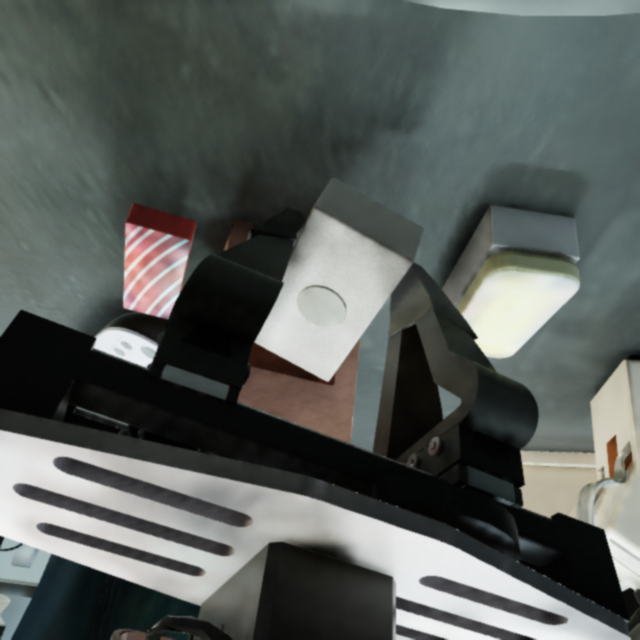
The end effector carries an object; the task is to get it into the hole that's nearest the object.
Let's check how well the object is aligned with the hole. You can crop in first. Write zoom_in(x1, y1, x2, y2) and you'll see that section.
zoom_in(130, 130, 420, 420)
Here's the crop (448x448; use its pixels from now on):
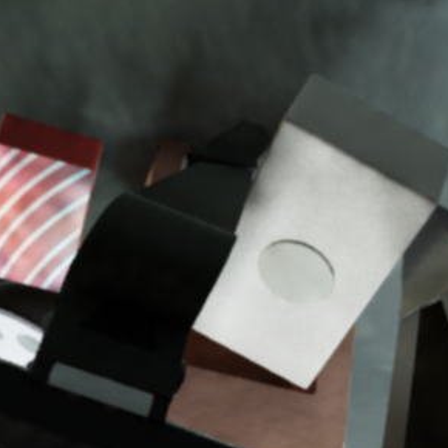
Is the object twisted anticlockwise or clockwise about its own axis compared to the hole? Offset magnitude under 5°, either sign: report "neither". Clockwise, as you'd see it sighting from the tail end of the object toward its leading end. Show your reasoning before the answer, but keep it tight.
Across its leading end, its midline runs from (200,300) to (317,363)
Matched to the hole, that would run from (195,314) to (320,348)
So it's rolled about 18° clockwise
=> clockwise
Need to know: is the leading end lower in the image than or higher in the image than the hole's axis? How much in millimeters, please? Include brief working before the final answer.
Leading end at (259,331), hole at (254,338)
Gap along the axis ≈ 9.1 mm
Pushed straight in, it lands at (249,343)
Its miss has a component of 5.7 px toward the bottom of the picture
Scale that way ≈ 3.29 px/mm
Offset = 5.7 / 3.29 = 1.7 mm
=> lower, 1.7 mm
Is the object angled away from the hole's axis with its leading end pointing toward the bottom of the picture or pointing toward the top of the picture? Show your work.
Leading end at (259,331)
50 mm back along its center line: (332,206)
If it were straight, that would be at (325,249)
The difference has a component of 48.1 px toward the top of the picture
At about 3.85 px/mm, that's 48.1 / 3.85 = 12.5 mm
Its tail end leans asin(12.5 / 50) = 14° that way, so its leading end points toward the bottom of the picture
=> down
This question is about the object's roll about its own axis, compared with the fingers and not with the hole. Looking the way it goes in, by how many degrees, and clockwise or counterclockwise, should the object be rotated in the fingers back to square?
It should be rotated 12° counterclockwise back to square.
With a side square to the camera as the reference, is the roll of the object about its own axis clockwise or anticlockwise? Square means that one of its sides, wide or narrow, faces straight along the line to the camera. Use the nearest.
anticlockwise
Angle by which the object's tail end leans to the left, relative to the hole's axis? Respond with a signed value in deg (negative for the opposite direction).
-3
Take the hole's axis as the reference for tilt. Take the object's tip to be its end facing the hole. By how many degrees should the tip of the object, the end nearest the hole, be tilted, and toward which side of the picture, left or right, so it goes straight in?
3° to the right
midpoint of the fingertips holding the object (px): (341,175)
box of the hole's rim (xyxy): [178, 282, 324, 395]
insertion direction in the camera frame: [-0.33, 0.41, 0.85]
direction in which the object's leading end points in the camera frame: [-0.37, 0.61, 0.70]
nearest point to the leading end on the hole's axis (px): (264,326)
